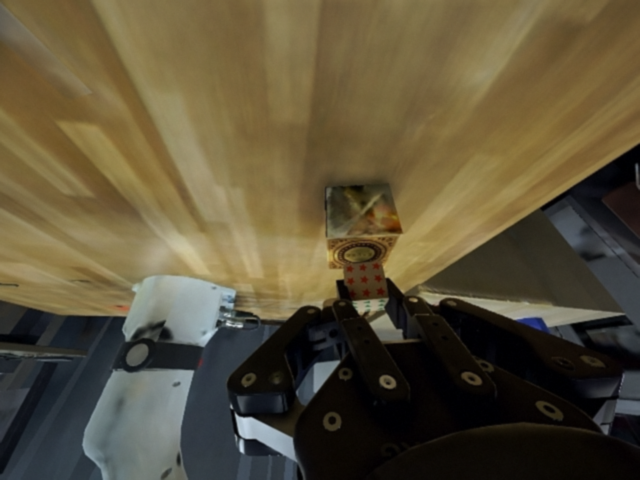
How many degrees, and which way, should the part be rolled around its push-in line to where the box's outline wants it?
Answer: 7° clockwise.
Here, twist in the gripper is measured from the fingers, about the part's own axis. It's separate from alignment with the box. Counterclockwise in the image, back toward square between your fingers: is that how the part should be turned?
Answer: No
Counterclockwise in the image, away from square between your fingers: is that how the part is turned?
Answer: Yes
